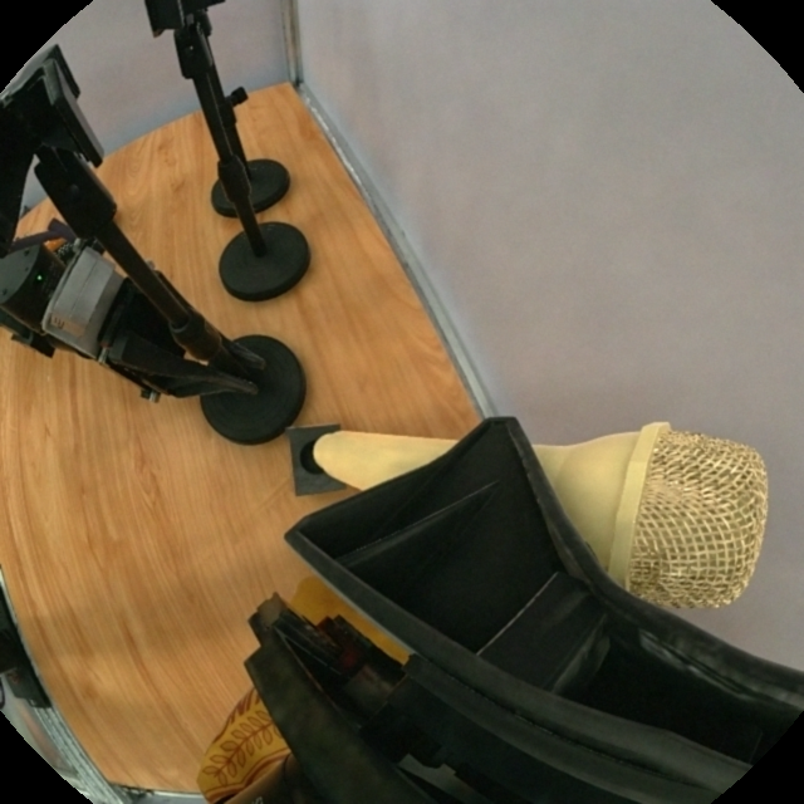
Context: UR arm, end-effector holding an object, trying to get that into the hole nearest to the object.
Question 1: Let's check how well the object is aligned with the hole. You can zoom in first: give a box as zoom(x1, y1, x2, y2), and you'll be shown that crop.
zoom(270, 370, 410, 510)
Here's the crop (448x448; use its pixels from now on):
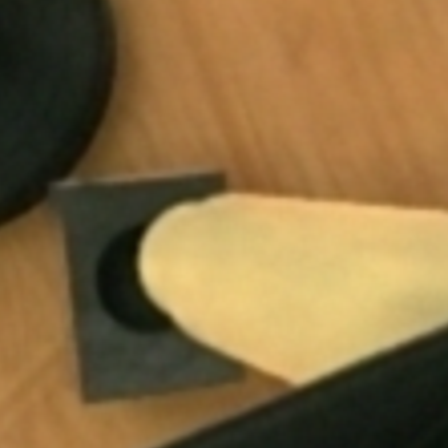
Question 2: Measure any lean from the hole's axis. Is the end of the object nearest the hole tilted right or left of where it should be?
left
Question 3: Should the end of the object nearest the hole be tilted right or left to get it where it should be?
right
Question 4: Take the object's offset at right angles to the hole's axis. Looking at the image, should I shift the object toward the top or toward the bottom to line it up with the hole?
Shift it toward the bottom of the image.
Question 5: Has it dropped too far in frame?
No
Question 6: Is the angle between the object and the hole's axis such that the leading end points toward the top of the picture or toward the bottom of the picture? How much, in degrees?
0 deg
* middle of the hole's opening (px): [150, 279]
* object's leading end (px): [191, 260]
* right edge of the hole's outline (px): [204, 277]
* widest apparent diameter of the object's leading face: 114 px
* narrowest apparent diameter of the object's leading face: 104 px
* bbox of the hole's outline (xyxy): [95, 223, 204, 334]
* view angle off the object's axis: 24 deg
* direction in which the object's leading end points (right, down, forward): [-0.57, 0.02, 0.82]
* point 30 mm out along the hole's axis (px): [176, 295]
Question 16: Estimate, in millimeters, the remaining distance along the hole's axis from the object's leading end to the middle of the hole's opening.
Unclear from nearly end-on: roughly 12 to 41 mm. A side view would settle it.
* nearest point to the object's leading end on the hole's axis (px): [178, 297]
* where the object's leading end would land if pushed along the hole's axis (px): [162, 246]
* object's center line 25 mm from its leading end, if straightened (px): [220, 273]
